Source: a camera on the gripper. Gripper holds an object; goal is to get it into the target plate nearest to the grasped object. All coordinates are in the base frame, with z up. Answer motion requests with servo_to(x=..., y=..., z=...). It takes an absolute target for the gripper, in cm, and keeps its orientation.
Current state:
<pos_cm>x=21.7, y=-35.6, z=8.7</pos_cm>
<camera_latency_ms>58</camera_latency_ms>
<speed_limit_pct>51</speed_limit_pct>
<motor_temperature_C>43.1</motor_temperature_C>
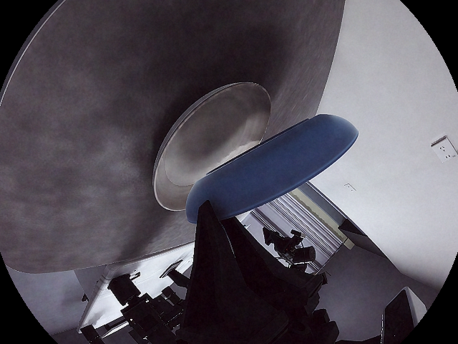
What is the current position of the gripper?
x=21.7, y=-35.6, z=8.7
